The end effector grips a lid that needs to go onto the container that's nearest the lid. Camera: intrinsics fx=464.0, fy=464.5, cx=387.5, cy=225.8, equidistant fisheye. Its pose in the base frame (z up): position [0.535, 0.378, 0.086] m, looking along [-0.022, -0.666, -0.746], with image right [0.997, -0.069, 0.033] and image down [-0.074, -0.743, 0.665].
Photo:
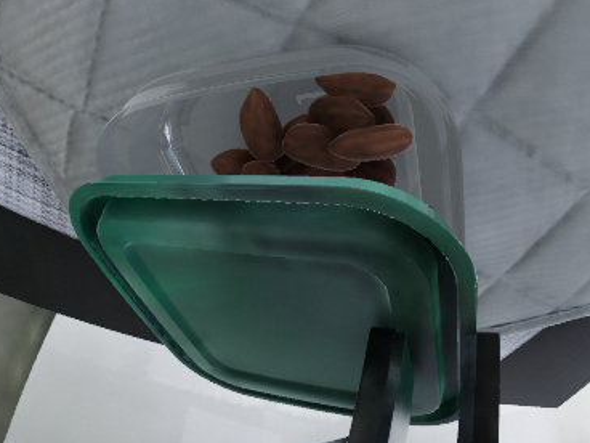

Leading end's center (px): (281, 314)
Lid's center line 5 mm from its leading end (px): (274, 331)
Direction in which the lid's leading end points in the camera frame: [0.20, -0.71, 0.68]
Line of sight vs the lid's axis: 62.1°
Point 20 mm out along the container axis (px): (280, 311)
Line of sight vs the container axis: 45.1°
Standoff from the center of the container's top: 1.43 cm
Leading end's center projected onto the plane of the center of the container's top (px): (288, 270)

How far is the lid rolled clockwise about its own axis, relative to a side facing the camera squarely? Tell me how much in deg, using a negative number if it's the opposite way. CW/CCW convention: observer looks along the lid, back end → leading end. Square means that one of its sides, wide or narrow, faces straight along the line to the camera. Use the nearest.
-29.3

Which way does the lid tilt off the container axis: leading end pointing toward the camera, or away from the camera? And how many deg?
Toward, 8.1°

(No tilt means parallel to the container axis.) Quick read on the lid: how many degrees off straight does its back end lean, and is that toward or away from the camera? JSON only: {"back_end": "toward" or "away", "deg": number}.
{"back_end": "away", "deg": 8.1}

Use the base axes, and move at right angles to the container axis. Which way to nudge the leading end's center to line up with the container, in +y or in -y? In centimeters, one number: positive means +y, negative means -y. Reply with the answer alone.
0.81

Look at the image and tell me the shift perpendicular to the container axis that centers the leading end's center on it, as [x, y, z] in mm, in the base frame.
[2.4, 8.1, 0.0]

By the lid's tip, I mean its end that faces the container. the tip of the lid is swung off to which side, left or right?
right

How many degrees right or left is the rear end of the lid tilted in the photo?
11.9° left.

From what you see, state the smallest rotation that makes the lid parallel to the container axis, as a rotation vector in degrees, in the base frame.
[-4, 14, 0]

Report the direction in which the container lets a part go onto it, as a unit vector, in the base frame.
[0.00, 0.00, -1.00]

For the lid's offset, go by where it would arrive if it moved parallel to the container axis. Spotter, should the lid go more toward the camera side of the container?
Yes

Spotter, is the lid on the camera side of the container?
No

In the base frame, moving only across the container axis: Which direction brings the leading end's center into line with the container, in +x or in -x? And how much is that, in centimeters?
+x, 0.24 cm
